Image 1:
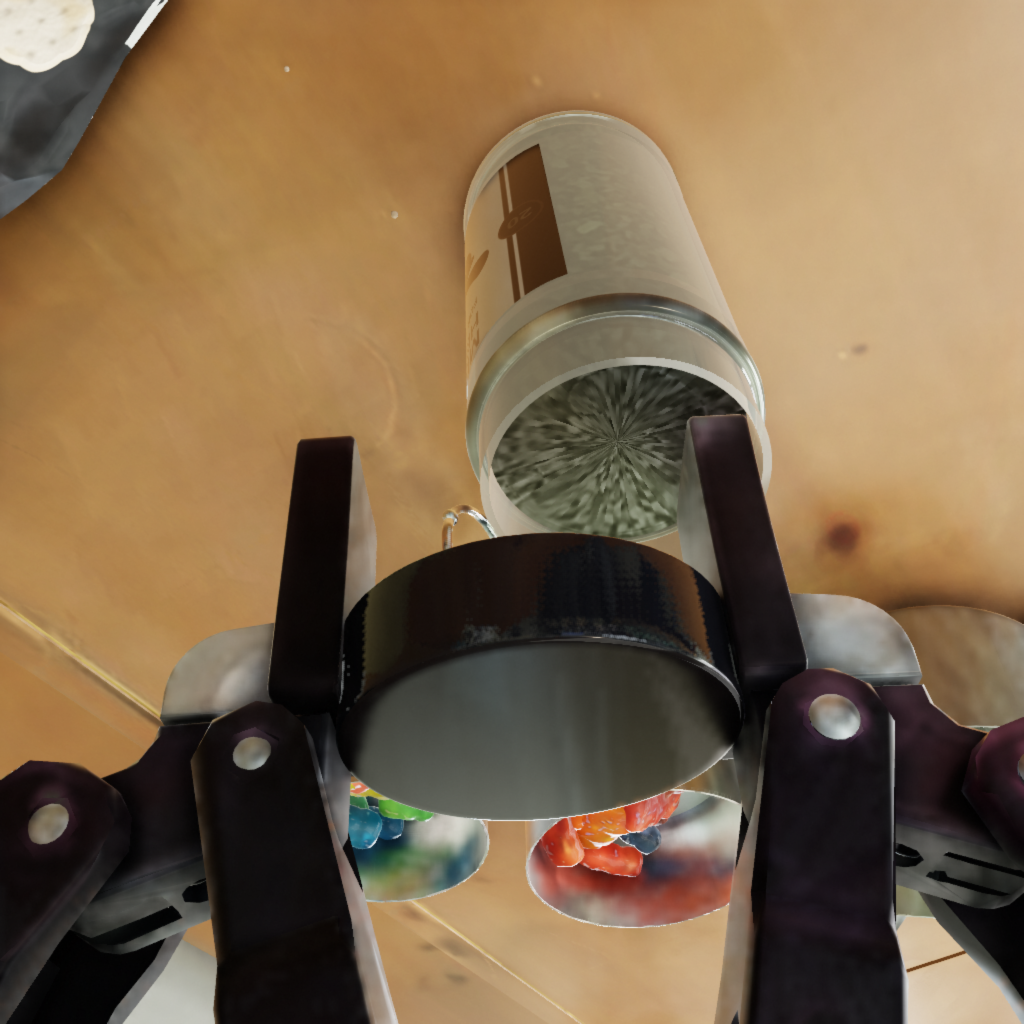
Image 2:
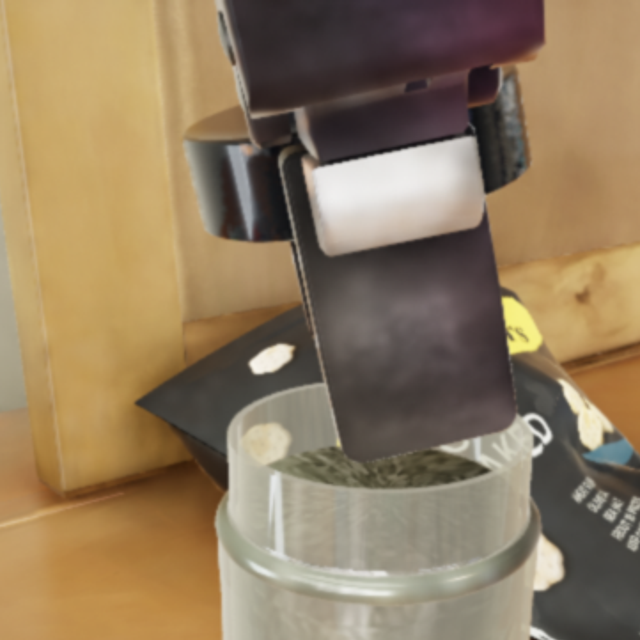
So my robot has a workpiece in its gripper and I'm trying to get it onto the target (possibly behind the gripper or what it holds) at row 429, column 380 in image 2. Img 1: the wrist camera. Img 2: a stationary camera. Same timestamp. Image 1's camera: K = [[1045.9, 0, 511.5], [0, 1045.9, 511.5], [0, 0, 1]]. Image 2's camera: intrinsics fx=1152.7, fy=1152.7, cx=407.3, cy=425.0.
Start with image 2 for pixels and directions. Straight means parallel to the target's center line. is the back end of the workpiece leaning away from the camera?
no

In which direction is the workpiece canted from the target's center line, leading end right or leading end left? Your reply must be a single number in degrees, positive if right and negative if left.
12

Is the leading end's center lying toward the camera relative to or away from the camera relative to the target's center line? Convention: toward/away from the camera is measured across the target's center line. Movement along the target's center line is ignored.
away

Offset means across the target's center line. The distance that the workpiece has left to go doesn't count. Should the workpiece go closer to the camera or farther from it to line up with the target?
Closer
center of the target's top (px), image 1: (626,483)
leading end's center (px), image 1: (533,646)
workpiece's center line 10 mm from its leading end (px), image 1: (540,724)
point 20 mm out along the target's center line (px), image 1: (646,583)
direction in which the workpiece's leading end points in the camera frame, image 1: [-0.06, -0.79, 0.61]
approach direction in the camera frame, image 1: [-0.04, -0.63, 0.77]
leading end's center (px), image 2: (367,190)
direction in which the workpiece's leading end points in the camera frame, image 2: [0.19, 0.90, 0.40]
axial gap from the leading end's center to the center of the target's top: 29 mm
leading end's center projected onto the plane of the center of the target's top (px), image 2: (364,392)
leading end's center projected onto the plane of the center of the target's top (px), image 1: (522,492)
